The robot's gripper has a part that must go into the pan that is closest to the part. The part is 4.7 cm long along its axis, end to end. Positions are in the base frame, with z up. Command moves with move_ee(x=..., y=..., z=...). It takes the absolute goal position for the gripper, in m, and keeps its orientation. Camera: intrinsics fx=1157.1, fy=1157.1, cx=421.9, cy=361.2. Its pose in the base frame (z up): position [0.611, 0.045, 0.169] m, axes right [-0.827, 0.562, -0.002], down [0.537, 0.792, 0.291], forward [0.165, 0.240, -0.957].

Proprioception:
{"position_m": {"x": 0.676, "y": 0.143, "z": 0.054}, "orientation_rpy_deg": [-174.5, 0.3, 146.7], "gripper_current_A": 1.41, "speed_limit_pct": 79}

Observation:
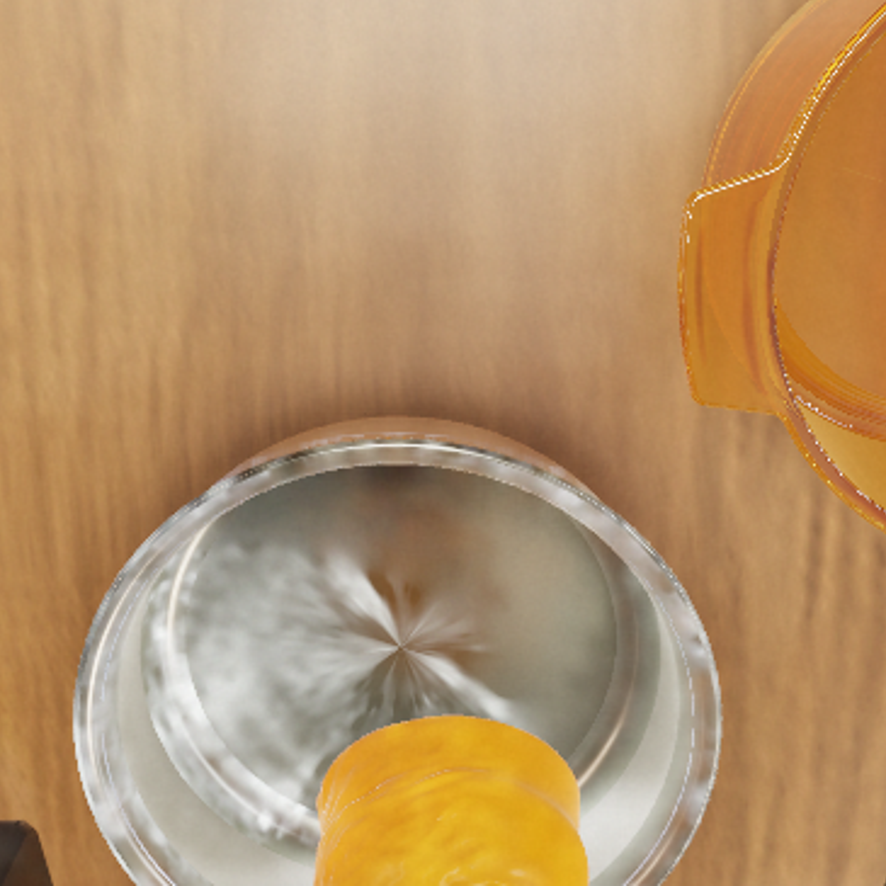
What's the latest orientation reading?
[-174.5, 0.3, 146.7]
